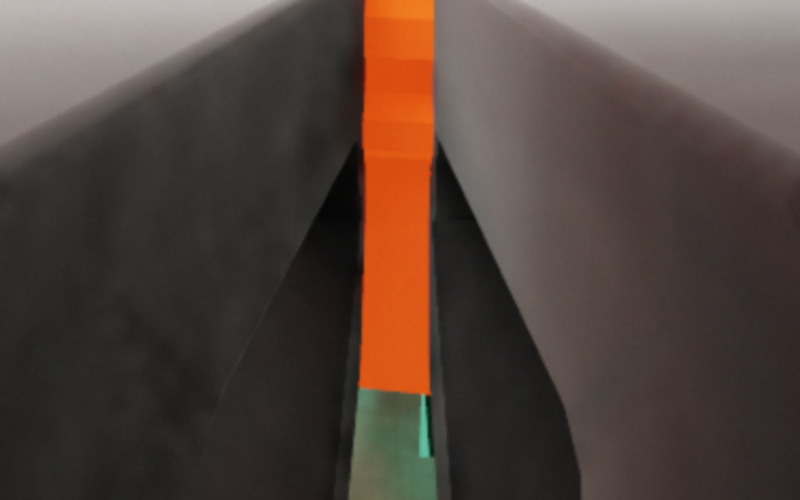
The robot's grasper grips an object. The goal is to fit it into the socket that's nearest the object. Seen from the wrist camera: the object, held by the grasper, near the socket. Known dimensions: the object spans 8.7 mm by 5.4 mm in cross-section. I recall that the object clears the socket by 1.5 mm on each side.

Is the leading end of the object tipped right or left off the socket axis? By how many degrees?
Left, 4.3°
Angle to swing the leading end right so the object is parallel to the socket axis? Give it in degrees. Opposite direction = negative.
+4.3
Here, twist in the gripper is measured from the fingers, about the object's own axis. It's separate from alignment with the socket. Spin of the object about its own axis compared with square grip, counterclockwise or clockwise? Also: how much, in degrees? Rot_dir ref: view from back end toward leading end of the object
Clockwise, 6.9°
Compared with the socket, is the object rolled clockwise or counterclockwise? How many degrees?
Clockwise, 5.6°
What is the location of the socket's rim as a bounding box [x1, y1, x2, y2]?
[419, 355, 550, 457]
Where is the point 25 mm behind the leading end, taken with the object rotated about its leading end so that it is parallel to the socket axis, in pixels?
(372, 43)
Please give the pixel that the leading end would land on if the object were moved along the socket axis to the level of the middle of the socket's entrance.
(400, 407)
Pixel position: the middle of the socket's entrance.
(482, 404)
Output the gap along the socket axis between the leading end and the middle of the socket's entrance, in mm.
1.9 mm
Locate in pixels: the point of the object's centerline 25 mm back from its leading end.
(403, 44)
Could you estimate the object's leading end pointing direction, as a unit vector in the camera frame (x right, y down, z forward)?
[0.04, 0.90, 0.43]
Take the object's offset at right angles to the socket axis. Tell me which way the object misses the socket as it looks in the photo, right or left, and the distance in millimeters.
Left, 5.6 millimeters
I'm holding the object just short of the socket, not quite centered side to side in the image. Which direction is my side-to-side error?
Leftward.
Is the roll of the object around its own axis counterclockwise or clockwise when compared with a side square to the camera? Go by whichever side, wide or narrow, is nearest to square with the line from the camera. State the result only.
Clockwise
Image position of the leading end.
(398, 384)
